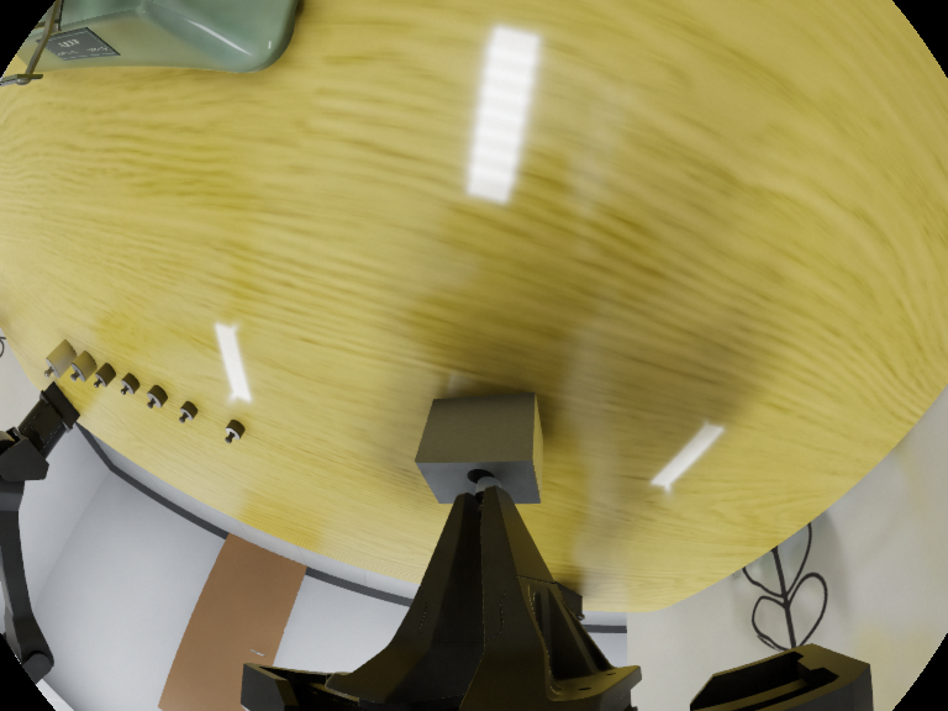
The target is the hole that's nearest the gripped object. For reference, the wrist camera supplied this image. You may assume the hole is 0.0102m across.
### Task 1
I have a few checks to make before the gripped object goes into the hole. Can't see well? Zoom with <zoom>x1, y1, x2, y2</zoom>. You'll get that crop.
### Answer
<zoom>440, 410, 570, 540</zoom>
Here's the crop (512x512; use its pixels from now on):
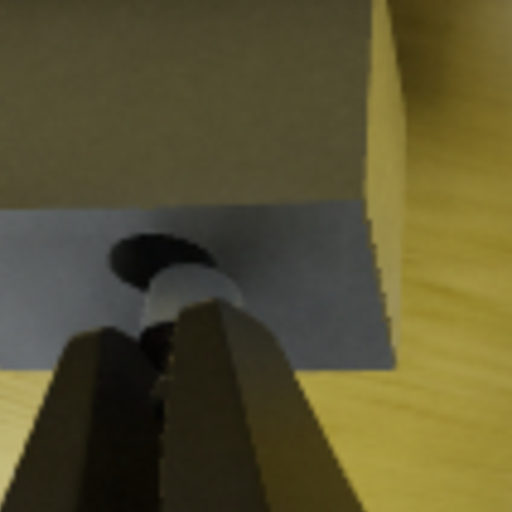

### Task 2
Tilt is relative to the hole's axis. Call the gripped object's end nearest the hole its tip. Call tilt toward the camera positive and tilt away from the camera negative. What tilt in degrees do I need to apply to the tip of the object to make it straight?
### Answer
+8°

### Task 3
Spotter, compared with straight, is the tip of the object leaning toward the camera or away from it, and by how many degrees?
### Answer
Away from the camera, 8°

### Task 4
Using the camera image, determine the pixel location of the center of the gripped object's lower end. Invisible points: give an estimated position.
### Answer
x=196, y=292

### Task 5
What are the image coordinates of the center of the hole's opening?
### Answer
x=162, y=265

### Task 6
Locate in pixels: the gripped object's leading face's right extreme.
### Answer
x=242, y=300

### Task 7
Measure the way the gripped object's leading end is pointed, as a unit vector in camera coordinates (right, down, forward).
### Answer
[0.18, -0.50, 0.85]

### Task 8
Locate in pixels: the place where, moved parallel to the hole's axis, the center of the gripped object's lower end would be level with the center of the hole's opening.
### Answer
x=198, y=274

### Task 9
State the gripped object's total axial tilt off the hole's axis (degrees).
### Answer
8 degrees
